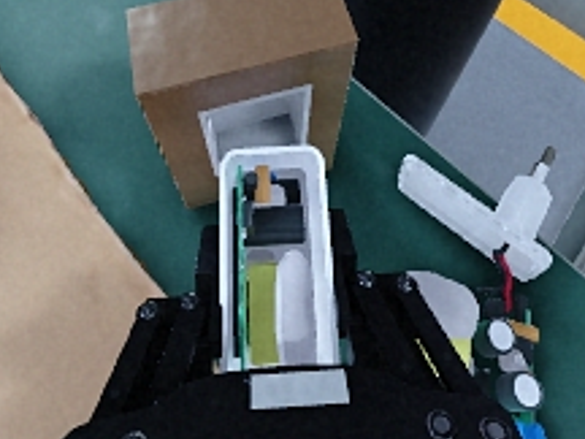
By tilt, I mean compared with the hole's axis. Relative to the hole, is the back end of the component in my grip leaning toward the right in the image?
No
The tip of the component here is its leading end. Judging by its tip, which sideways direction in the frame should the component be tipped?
Left
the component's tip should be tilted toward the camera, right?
no
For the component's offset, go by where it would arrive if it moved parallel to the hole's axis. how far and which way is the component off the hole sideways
2 mm right
